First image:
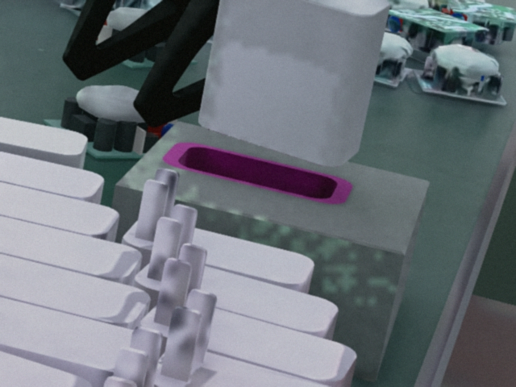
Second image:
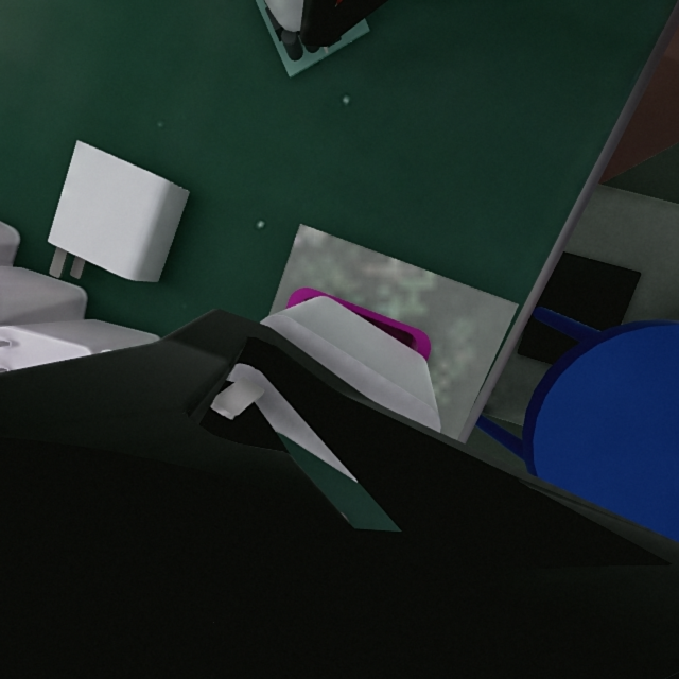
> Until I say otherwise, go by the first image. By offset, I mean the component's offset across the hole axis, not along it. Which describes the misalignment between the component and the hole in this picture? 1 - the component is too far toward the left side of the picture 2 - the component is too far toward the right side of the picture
2

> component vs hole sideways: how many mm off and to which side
4.0 mm, right

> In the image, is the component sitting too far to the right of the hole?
Yes

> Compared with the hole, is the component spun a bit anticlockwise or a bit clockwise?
clockwise

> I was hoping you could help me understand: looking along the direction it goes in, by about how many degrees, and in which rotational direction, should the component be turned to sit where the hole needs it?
11° counterclockwise

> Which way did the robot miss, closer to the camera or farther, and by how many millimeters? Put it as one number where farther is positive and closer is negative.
-0.9 mm

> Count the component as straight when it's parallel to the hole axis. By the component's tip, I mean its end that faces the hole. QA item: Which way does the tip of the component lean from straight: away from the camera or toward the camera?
The tip leans 5° away from the camera.

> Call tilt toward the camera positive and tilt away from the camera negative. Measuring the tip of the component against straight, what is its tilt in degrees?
-5°
